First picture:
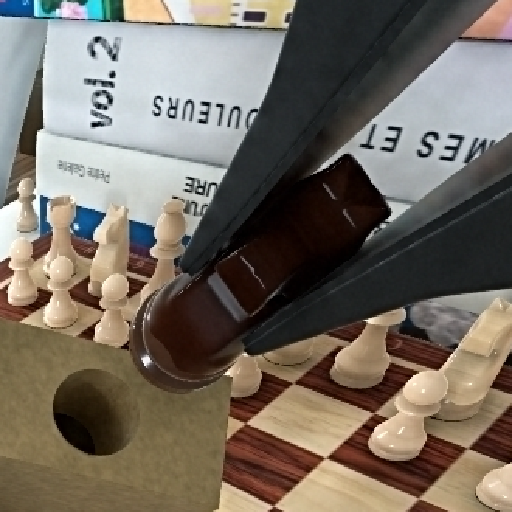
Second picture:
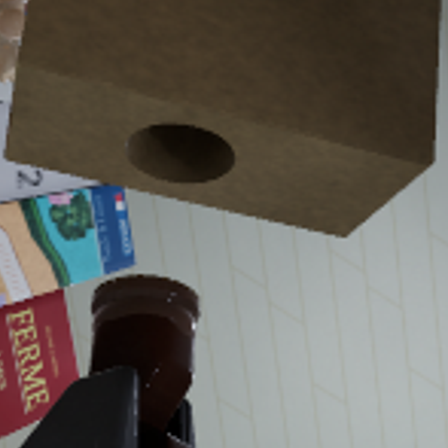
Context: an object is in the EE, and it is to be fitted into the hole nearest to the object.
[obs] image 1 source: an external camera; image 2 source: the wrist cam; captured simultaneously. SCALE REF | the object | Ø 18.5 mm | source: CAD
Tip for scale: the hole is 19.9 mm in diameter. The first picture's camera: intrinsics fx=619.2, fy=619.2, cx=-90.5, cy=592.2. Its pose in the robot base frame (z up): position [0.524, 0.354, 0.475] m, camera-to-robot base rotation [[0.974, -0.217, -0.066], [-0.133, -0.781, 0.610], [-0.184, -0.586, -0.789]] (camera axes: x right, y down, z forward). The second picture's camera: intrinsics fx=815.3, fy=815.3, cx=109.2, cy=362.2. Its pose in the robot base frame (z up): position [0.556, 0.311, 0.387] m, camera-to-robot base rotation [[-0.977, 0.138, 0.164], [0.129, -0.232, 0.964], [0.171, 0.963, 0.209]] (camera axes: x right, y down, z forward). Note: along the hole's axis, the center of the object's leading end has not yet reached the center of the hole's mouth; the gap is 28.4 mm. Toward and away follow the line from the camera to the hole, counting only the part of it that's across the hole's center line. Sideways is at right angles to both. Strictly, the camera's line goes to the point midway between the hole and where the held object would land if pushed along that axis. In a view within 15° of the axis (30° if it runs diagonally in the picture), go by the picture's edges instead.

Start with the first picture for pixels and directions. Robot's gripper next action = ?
Swing the object's back end 2° up in the image and 8° away from the camera, pivoting on its leading end. Move the object 1.5 mm up in the image and 1.7 mm toward the camera. Then slide it straight in.
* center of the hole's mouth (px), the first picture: [96, 411]
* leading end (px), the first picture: [179, 341]
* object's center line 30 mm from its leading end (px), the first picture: [299, 239]
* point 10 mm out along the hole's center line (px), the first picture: [118, 390]
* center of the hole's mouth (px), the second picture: [179, 155]
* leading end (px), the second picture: [145, 301]
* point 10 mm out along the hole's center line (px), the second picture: [172, 205]
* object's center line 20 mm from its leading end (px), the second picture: [139, 412]
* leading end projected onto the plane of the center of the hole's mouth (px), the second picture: [167, 154]
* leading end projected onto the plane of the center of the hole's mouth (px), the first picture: [106, 411]
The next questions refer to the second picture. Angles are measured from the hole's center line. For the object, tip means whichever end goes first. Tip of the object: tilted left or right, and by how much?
Left by 4°
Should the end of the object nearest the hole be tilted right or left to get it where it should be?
right
